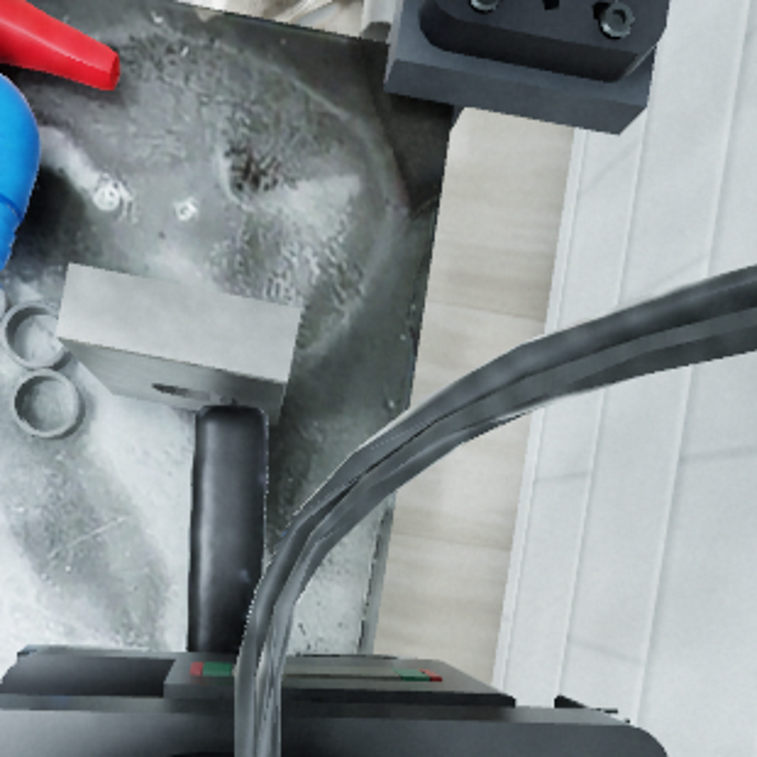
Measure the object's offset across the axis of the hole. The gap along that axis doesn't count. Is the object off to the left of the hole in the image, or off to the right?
It's off to the right.

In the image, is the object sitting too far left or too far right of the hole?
Right

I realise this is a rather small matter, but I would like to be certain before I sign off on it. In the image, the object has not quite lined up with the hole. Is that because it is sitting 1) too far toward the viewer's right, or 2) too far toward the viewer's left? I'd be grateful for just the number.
1

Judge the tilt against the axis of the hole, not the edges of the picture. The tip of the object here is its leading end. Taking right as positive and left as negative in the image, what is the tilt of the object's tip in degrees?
-9°

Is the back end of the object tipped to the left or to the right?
right

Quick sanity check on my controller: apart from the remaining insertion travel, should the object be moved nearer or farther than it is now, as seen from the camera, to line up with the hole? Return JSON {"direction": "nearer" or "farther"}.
{"direction": "farther"}
